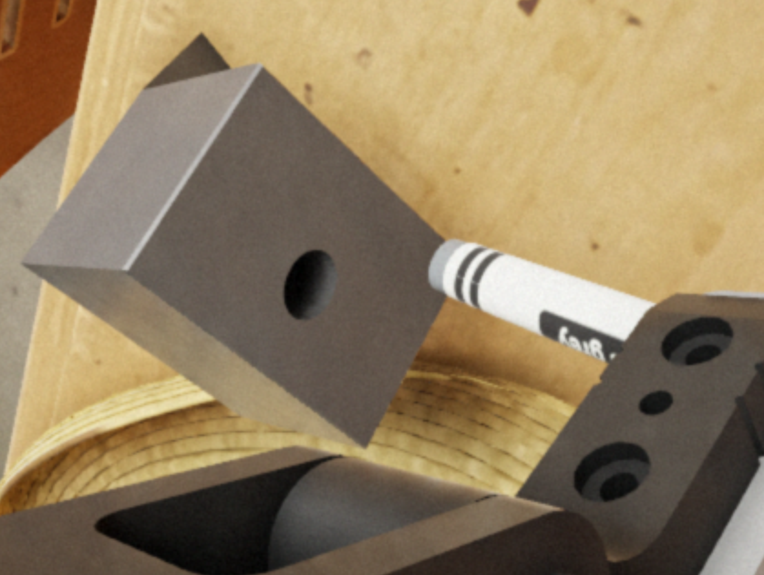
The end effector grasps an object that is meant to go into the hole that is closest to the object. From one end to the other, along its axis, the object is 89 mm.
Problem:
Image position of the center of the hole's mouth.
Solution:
(310, 285)
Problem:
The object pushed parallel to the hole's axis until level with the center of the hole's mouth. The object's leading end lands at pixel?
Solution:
(338, 259)
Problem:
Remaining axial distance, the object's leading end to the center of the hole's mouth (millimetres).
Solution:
27.4 mm
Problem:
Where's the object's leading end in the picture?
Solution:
(444, 263)
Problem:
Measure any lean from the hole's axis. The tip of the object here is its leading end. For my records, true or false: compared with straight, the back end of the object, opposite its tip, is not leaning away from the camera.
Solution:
True
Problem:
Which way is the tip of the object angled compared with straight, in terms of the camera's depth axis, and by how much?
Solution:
Away from the camera, 6°
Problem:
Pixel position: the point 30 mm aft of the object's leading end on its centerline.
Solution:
(576, 312)
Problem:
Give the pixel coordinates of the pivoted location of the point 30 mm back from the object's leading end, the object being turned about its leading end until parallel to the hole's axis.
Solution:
(598, 269)
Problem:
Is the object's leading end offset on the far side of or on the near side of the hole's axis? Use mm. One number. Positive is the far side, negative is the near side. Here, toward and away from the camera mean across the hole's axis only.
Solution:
5.4
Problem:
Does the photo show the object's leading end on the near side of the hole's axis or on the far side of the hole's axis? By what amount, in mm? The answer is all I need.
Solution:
Far side, 5.4 mm
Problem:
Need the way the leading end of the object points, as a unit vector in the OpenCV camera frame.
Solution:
[-0.53, -0.22, 0.82]
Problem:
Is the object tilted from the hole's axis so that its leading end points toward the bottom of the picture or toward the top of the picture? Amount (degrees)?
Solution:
Up, 11°
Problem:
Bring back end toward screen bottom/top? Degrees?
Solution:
Toward screen top, 11°
